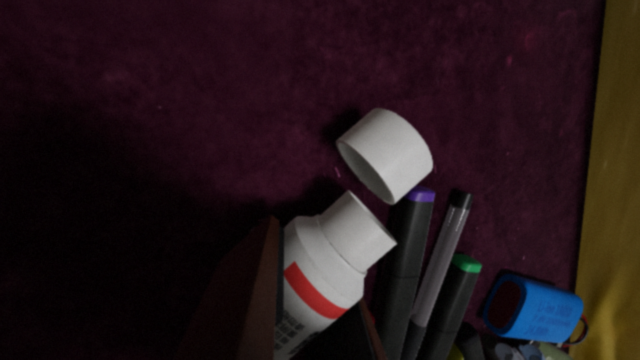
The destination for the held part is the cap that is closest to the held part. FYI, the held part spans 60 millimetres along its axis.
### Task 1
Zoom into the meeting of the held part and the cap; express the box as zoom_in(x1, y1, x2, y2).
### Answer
zoom_in(210, 70, 500, 360)
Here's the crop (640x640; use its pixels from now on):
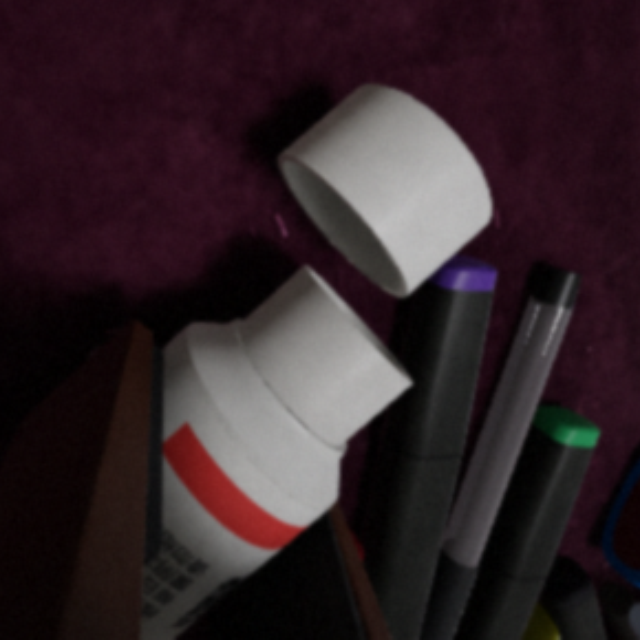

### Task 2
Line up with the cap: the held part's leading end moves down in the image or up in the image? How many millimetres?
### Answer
Up, 13.3 mm

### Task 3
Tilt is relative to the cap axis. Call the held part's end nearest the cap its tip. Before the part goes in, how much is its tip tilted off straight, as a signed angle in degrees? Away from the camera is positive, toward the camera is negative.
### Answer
-10°

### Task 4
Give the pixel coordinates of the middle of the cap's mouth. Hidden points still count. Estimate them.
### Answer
x=339, y=226

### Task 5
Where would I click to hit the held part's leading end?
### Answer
x=357, y=321

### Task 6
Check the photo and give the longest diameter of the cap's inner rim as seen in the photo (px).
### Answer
172 px

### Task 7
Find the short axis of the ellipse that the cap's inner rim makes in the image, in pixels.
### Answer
36 px

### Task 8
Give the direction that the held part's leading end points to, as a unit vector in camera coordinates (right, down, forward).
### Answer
[0.73, -0.68, -0.11]

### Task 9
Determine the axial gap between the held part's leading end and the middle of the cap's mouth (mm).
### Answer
7.9 mm

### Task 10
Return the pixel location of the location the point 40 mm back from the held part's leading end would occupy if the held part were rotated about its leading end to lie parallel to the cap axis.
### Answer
x=167, y=489

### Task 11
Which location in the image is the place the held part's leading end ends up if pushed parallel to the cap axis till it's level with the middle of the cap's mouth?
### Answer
x=394, y=289
